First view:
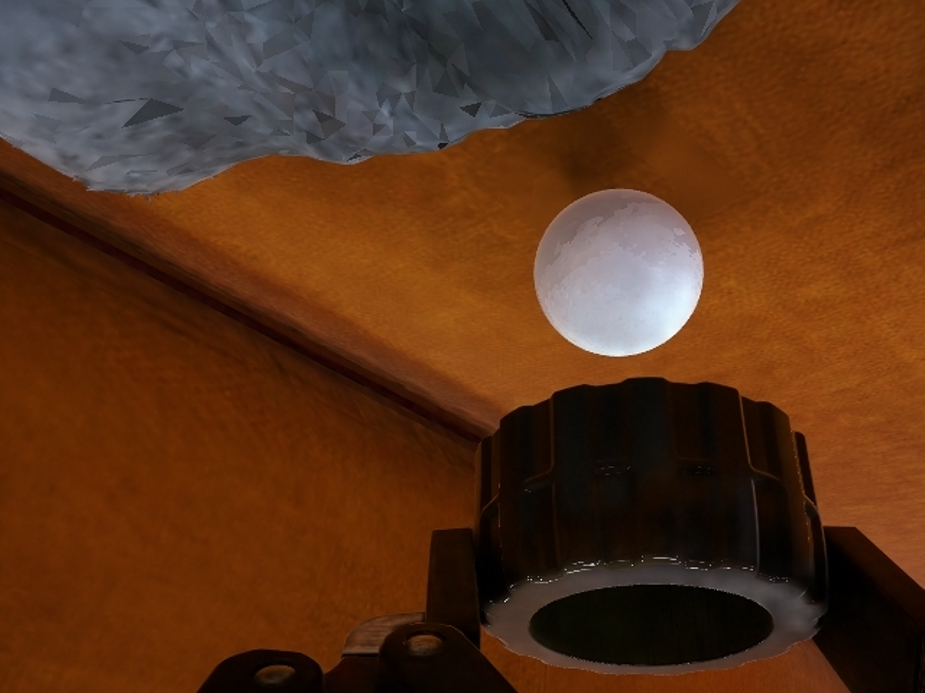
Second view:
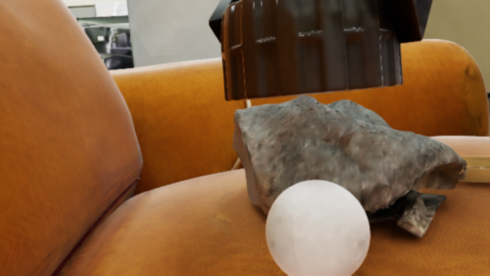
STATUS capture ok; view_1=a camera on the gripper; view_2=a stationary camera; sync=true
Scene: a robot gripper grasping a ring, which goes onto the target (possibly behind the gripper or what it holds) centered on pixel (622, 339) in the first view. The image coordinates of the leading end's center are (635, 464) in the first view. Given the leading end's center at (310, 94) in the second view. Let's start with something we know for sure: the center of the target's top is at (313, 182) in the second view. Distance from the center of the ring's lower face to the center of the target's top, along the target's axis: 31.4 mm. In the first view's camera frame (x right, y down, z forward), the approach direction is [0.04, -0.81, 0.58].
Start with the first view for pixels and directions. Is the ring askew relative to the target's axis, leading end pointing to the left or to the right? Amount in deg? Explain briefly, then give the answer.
Leading end at (635, 464)
30 mm back along its center line: (647, 619)
If it were straight, that would be at (649, 620)
The difference has a component of 1.5 px to the left
At about 5.97 px/mm, that's 1.5 / 5.97 = 0.3 mm
Its tail end leans asin(0.3 / 30) = 1° that way, so its leading end points to the right
Final answer: 1 degree right
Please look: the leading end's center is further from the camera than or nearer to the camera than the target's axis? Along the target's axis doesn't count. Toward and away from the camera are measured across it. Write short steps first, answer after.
The first view: leading end at (635, 464), target at (622, 339)
The second view: leading end at (310, 94), target at (313, 182)
Let g be the gap along the axis, d the offset away from the first view's camera, and s the offset to the right in the first view
s ≈ 0.4 mm
In the first view it looks 23.9 mm out along the axis: 0.81 g + 0.59 d = 23.9
In the second view it looks 31.1 mm out along the axis: 0.97 g - 0.22 d - 0.07 s = 31.1
Solving: g = 31.5 mm, d = -2.7 mm
Final answer: nearer
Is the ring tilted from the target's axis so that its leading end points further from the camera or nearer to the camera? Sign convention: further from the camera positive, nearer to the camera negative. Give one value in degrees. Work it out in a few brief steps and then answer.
If it were straight, the ring would be seen about 62° from end-on
It's seen about 61° from end-on
Its tail end leans 62 - 61 = 1° nearer to the camera, so its leading end points further from the camera
Final answer: 1
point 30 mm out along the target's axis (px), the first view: (633, 464)
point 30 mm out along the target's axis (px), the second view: (307, 98)
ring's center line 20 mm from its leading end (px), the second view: (306, 37)
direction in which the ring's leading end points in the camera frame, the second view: [0.09, 0.99, 0.09]
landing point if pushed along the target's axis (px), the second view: (316, 180)
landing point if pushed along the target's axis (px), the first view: (624, 331)
